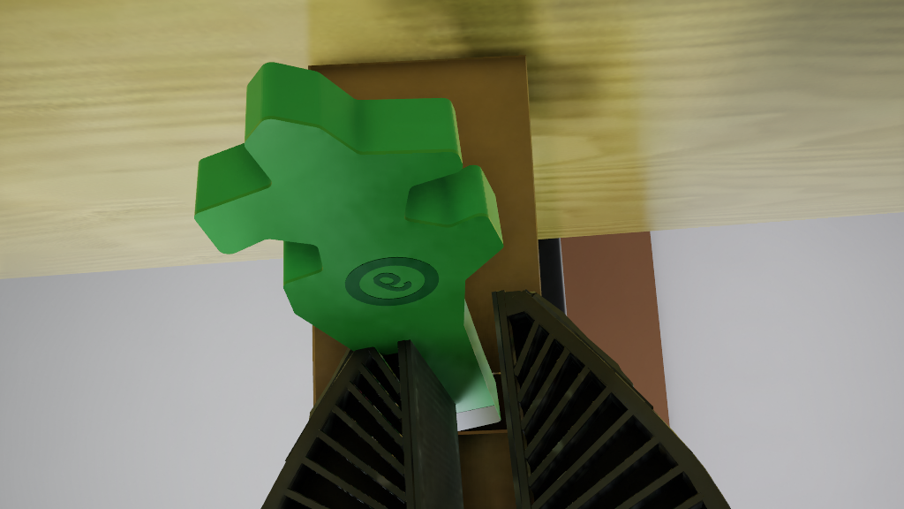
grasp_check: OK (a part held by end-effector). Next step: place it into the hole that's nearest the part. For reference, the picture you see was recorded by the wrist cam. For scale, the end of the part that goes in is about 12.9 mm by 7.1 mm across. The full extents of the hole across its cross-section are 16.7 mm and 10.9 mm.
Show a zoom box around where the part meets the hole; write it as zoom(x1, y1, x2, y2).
zoom(300, 259, 550, 509)
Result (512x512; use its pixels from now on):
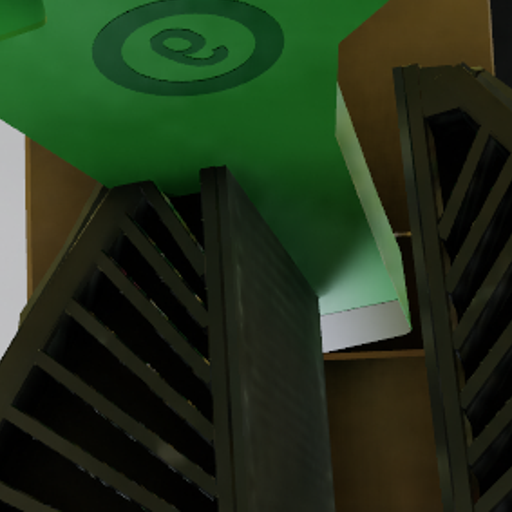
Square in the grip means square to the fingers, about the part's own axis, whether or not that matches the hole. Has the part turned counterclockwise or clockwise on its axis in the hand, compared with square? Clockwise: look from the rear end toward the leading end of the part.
Counterclockwise
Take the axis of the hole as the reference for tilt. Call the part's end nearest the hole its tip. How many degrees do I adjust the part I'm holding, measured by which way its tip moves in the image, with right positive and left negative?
-10°
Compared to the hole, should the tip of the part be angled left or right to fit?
Left.
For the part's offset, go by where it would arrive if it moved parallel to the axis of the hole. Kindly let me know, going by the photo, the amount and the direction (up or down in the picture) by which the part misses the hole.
Down, 1 mm
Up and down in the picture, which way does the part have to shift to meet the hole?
Up
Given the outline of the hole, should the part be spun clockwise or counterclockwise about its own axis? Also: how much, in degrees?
Clockwise, 6°
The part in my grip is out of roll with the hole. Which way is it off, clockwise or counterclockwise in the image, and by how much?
Counterclockwise, by 6°.
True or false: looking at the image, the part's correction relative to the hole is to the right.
True
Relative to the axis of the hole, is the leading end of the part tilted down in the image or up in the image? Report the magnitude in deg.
Down, 21°
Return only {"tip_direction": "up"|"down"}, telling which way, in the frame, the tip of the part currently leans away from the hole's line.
{"tip_direction": "down"}
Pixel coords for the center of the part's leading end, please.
[333, 313]
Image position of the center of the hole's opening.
[354, 296]
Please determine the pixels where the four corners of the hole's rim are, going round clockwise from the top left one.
[258, 239], [443, 230], [451, 354], [263, 363]
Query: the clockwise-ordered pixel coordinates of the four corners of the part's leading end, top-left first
[261, 288], [396, 264], [407, 340], [269, 364]
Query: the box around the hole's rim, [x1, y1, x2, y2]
[258, 230, 451, 363]
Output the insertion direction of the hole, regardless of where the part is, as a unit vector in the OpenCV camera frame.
[0.02, 0.17, 0.99]
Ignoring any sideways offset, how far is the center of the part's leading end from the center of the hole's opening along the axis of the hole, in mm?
Hard to tell from nearly end-on: probably 1 to 17 mm. A look from the side would help.
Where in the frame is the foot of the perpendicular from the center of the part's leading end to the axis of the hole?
[354, 297]
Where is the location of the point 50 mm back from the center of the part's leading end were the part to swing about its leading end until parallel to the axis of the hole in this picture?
[329, 334]
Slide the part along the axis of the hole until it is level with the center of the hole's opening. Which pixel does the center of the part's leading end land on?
[333, 312]
